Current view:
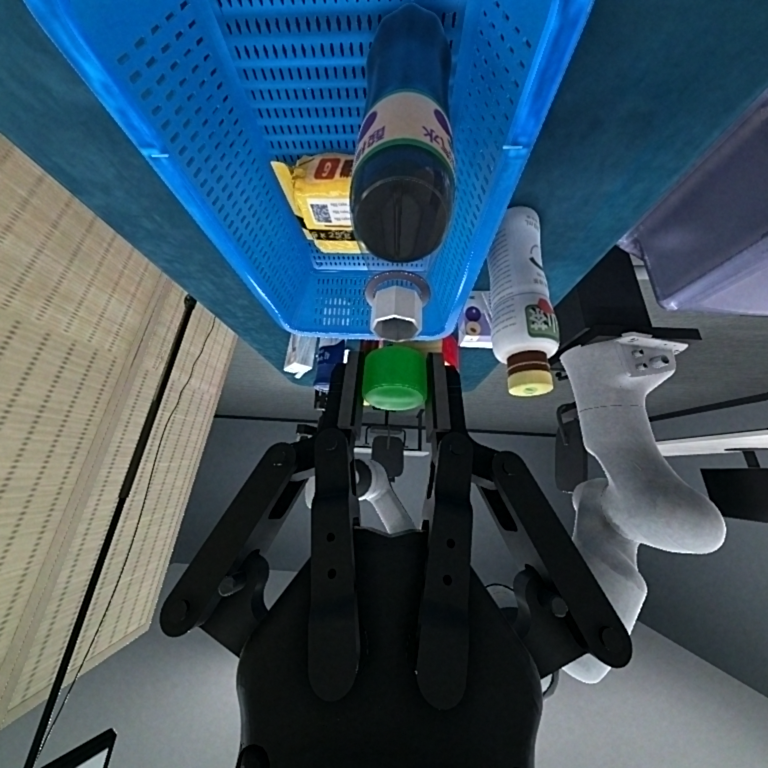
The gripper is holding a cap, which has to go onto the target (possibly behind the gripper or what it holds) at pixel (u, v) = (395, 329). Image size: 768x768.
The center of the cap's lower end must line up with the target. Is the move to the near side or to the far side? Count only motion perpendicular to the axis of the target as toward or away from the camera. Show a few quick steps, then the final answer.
Leading end at (395, 364), target at (395, 329)
Gap along the axis ≈ 15.0 mm
Pushed straight on, it lands at (396, 337)
Its miss has a component of 7.6 px to the far side
Scale that way ≈ 1.0 px/mm
Offset = 7.6 / 1.0 = 7.6 mm
So: Near side
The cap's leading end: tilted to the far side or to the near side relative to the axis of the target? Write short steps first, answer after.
Leading end at (395, 364)
10 mm back along its center line: (394, 381)
If it were straight, that would be at (394, 383)
The difference has a component of 1.1 px to the near side
At about 0.68 px/mm, that's 1.1 / 0.68 = 1.6 mm
Its tail end leans asin(1.6 / 10) = 9° that way, so its leading end points to the far side
So: Far side
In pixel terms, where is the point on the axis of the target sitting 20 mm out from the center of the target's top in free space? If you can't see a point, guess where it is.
(393, 367)
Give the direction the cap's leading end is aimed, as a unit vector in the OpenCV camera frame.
[0.05, -0.88, 0.47]
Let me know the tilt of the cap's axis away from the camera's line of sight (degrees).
58 degrees
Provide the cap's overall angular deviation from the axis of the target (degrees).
9 degrees
